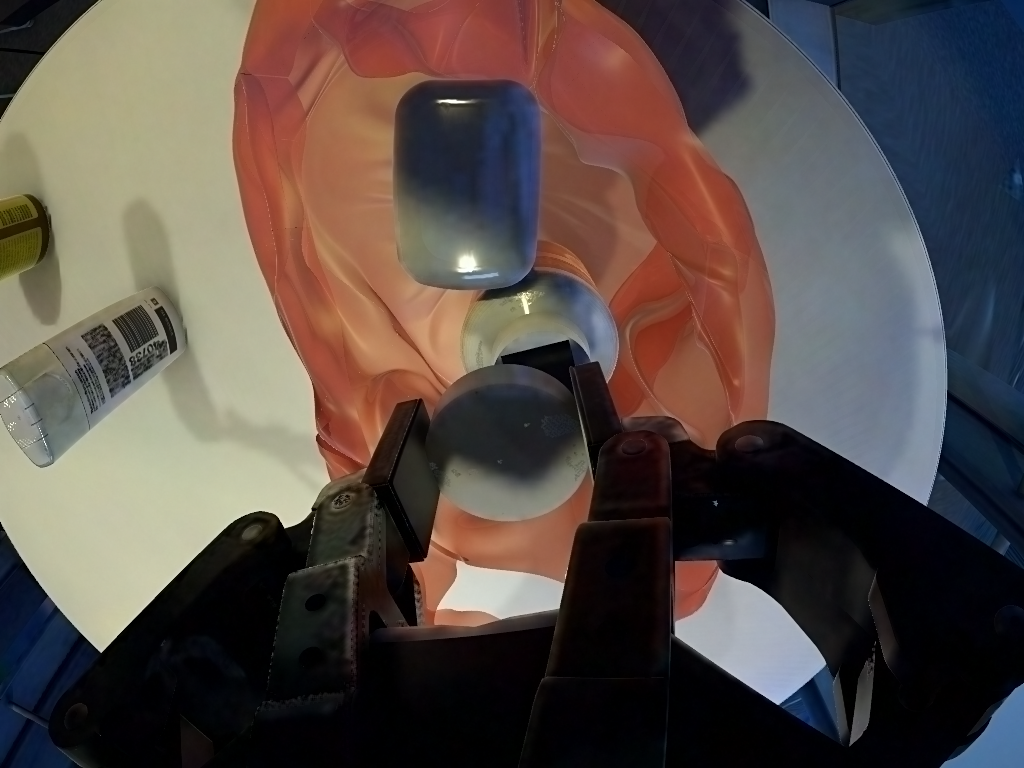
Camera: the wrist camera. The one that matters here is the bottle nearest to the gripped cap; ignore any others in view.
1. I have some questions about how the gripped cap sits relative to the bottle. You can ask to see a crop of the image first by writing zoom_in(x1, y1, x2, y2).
zoom_in(410, 290, 670, 550)
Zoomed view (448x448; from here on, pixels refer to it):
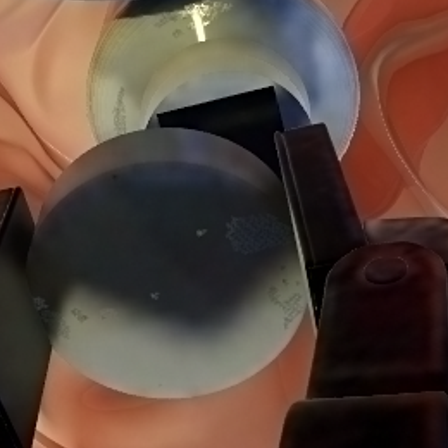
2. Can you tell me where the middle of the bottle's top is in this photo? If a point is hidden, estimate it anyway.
x=229, y=152
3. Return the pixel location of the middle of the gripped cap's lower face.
x=168, y=250
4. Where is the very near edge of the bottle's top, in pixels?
x=226, y=69
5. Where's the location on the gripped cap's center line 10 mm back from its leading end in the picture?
x=167, y=288
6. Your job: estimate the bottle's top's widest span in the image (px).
176
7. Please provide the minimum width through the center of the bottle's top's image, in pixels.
156
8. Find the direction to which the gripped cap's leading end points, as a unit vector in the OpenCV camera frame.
[0.00, -0.43, 0.90]
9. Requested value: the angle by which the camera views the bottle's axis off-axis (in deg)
26
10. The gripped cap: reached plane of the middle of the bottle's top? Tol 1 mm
No
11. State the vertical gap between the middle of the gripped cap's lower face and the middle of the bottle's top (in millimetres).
30.5
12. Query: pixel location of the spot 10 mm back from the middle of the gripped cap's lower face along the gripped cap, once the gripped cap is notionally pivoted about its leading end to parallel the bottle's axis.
x=167, y=288
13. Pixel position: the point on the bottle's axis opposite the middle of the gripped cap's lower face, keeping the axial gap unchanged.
x=238, y=241
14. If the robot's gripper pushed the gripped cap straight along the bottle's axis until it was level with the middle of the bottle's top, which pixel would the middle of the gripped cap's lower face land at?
x=170, y=160
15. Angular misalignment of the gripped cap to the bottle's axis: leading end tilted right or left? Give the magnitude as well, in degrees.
0°
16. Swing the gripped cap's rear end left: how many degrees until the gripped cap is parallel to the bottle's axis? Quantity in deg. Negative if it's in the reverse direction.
0
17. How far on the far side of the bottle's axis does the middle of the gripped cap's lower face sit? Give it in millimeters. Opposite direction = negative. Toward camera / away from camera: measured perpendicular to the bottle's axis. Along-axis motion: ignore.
1.0
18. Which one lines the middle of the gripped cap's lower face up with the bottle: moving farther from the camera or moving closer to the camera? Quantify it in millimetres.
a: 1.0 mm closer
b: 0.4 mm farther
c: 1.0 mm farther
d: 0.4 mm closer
a
